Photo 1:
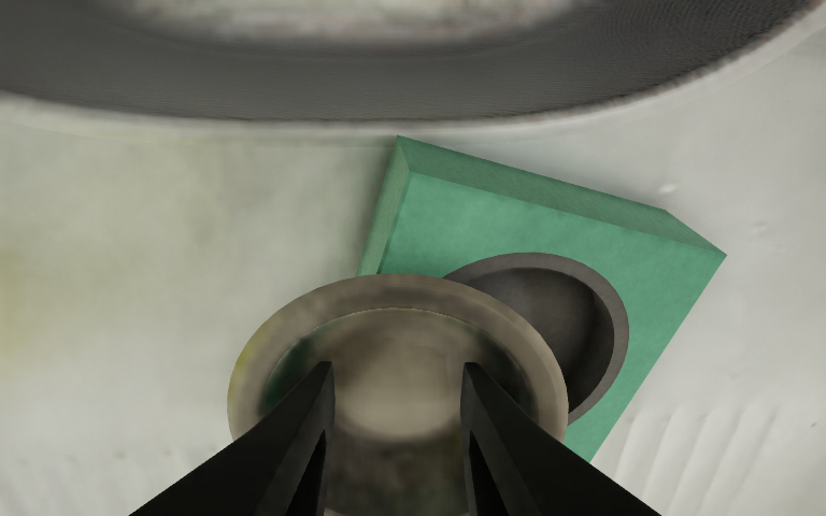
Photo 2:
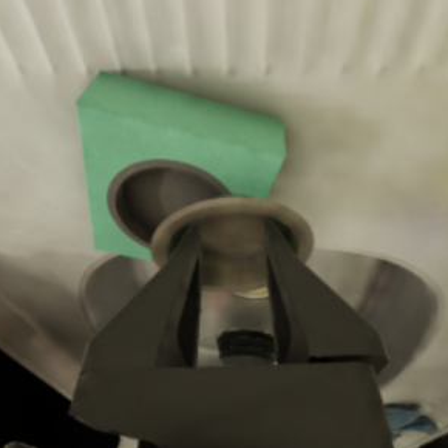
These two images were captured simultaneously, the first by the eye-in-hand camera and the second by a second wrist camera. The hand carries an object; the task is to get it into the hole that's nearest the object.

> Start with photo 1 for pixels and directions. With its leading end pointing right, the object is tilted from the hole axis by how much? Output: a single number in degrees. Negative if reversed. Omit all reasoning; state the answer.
5.3
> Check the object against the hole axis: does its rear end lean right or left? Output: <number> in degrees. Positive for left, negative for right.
5.3
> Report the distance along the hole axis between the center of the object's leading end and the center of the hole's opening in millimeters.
3.6 mm
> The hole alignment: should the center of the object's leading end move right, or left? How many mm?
26.0 mm right
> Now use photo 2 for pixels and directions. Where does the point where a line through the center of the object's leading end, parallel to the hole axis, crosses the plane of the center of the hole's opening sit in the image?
(231, 218)
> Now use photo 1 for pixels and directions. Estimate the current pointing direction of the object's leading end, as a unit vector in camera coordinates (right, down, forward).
[0.00, -0.41, 0.91]
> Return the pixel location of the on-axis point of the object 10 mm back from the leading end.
(398, 403)
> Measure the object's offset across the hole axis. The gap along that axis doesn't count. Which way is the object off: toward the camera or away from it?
Toward the camera, 8.5 mm.
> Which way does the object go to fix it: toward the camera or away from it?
Away from the camera, 8.5 mm.
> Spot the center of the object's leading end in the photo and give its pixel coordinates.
(399, 375)
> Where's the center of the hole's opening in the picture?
(507, 362)
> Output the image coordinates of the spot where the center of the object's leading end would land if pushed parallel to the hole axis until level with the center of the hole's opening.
(398, 365)
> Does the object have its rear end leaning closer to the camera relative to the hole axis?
Yes
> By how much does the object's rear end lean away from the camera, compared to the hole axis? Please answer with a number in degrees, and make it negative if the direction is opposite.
-6.4
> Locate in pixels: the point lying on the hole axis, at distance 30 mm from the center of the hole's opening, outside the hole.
(549, 462)
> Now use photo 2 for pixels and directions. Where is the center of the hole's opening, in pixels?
(174, 215)
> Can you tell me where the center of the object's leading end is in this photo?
(231, 224)
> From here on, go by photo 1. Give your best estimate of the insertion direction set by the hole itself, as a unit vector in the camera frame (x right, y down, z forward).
[-0.12, -0.48, 0.87]
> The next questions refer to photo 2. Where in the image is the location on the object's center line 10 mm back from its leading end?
(232, 241)
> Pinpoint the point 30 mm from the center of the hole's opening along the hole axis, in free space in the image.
(160, 266)
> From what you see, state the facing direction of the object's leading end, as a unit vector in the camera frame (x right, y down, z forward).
[-0.05, -0.81, 0.59]
